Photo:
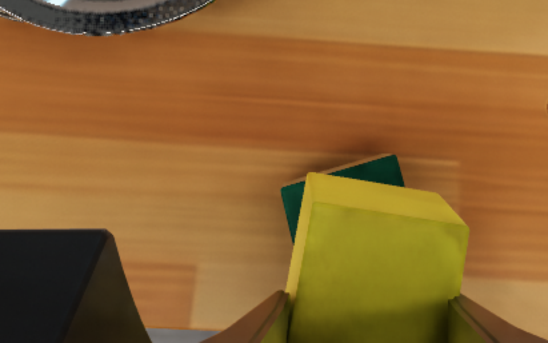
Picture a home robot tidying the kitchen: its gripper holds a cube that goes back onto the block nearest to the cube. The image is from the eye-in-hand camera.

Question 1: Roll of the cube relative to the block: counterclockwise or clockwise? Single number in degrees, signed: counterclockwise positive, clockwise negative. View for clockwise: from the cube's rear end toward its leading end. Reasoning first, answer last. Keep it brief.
Across its leading end, its midline runs from (294, 241) to (428, 262)
Matched to the block, that would run from (295, 271) to (427, 232)
So it's rolled about 24° clockwise
Answer: -24
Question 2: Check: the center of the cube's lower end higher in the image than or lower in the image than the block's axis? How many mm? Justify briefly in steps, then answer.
Leading end at (361, 251), block at (354, 233)
Gap along the axis ≈ 14.7 mm
Pushed straight on, it lands at (357, 243)
Its miss has a component of 10.2 px down in the image
Scale that way ≈ 4.6 px/mm
Offset = 10.2 / 4.6 = 2.2 mm
Answer: 2.2 mm lower
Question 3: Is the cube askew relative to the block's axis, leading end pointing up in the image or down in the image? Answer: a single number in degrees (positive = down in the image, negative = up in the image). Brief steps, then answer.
Leading end at (361, 251)
20 mm back along its center line: (372, 283)
If it were straight, that would be at (368, 265)
The difference has a component of 17.8 px down in the image
At about 5.71 px/mm, that's 17.8 / 5.71 = 3.1 mm
Its rear end leans asin(3.1 / 20) = 9° that way, so its leading end points up in the image
Answer: -9
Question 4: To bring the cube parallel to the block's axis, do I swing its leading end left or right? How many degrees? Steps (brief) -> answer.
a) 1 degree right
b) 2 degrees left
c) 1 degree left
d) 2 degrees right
Leading end at (361, 251)
20 mm back along its center line: (372, 283)
If it were straight, that would be at (368, 265)
The difference has a component of 3.9 px right
At about 5.22 px/mm, that's 3.9 / 5.22 = 0.7 mm
Its rear end leans asin(0.7 / 20) = 2° that way, so its leading end points left
Answer: d
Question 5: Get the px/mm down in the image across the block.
4.6
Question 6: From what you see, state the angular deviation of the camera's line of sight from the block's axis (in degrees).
7
